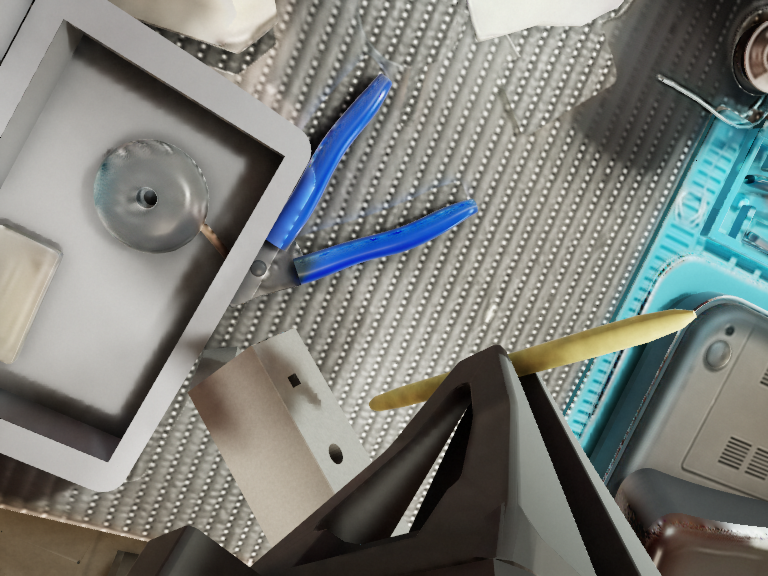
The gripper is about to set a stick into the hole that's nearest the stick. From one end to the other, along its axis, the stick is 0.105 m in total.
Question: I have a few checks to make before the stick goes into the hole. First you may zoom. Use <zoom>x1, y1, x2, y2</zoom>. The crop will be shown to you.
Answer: <zoom>270, 340, 450, 520</zoom>
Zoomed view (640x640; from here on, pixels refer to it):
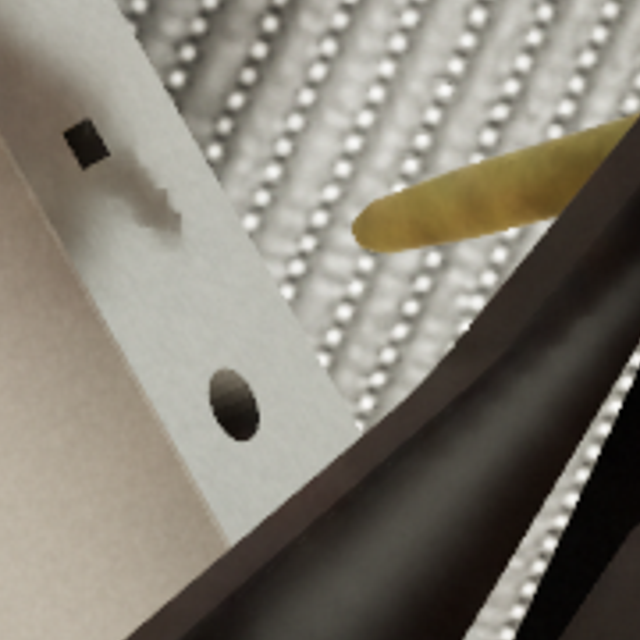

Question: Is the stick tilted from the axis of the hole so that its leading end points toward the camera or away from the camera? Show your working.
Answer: If it were straight, the stick would be seen about 50° from end-on
It's seen about 39° from end-on
Its tail end leans 50 - 39 = 11° toward the camera, so its leading end points away from the camera
So: Away

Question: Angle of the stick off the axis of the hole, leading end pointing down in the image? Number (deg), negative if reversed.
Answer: -7
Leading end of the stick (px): [363, 232]
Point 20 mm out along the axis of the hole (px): [371, 339]
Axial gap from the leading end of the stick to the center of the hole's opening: 24.4 mm
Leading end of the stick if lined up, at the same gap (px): [404, 323]
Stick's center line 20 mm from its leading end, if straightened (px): [517, 152]
